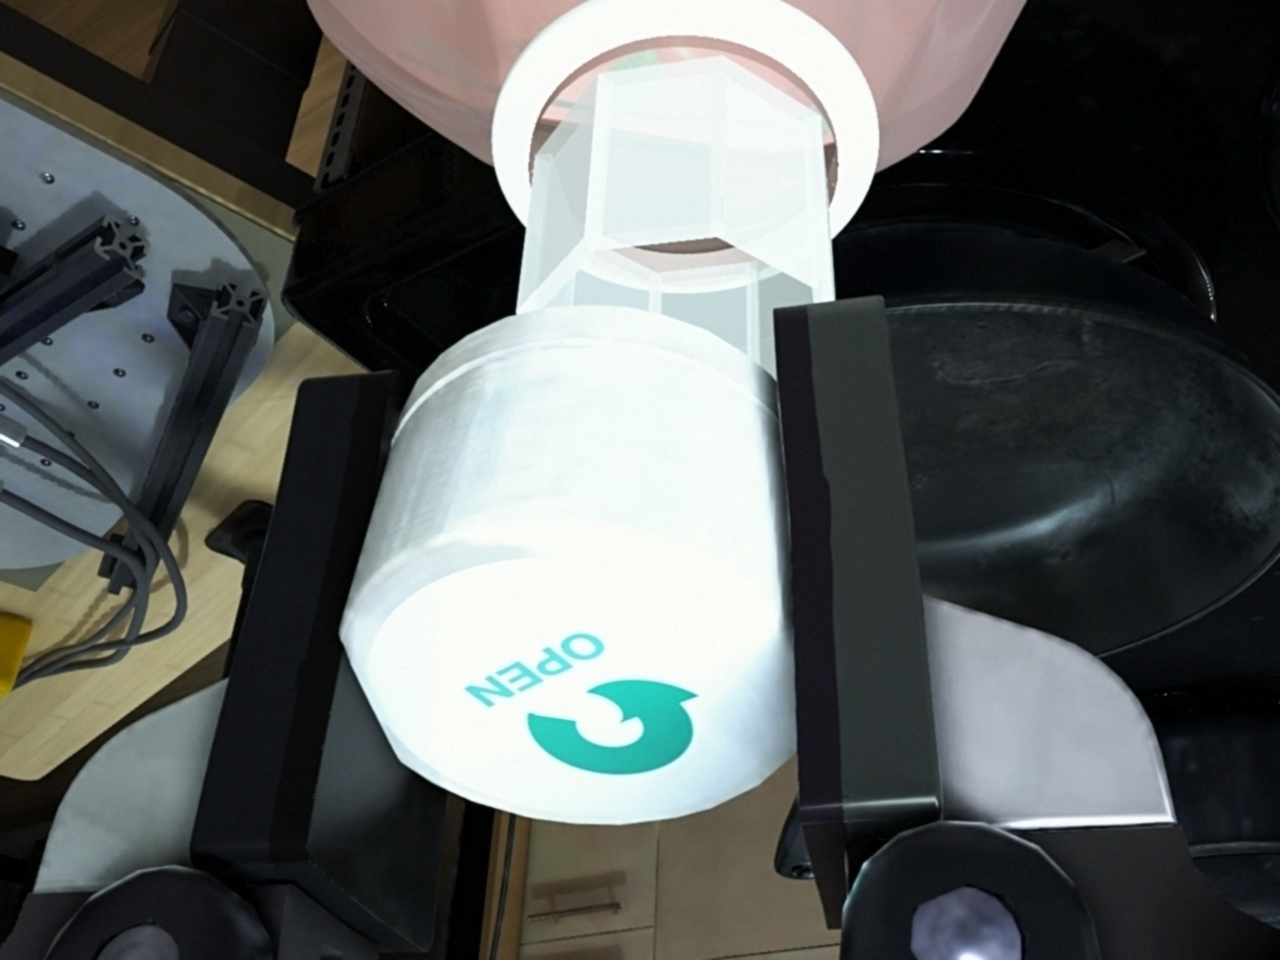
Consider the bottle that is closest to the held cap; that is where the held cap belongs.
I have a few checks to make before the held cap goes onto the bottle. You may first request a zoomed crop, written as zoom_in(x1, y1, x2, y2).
zoom_in(180, 180, 960, 960)
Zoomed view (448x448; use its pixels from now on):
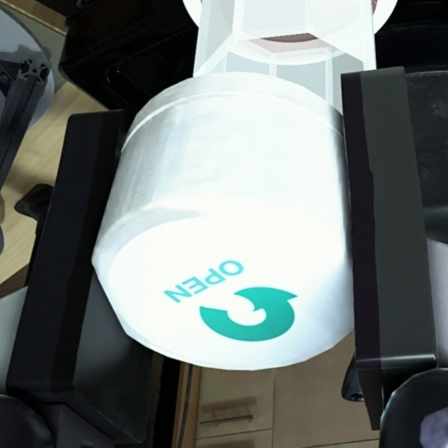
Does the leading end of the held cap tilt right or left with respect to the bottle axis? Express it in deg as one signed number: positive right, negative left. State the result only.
0.9
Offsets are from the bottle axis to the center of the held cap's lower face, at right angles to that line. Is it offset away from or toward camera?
Away
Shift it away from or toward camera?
Toward
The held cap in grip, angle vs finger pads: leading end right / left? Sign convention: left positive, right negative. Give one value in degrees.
0.4
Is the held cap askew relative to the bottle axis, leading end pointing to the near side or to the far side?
far side
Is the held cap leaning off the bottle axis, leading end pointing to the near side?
no
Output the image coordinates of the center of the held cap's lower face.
(244, 168)
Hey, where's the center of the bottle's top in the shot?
(287, 91)
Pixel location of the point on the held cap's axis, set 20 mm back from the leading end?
(231, 287)
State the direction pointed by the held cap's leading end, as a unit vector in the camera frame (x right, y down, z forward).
[0.05, -0.67, 0.74]
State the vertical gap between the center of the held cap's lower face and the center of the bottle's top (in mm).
9 mm
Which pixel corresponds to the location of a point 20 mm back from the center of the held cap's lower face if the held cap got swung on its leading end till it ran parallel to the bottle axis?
(234, 310)
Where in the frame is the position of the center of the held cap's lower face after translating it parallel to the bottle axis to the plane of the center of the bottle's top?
(248, 111)
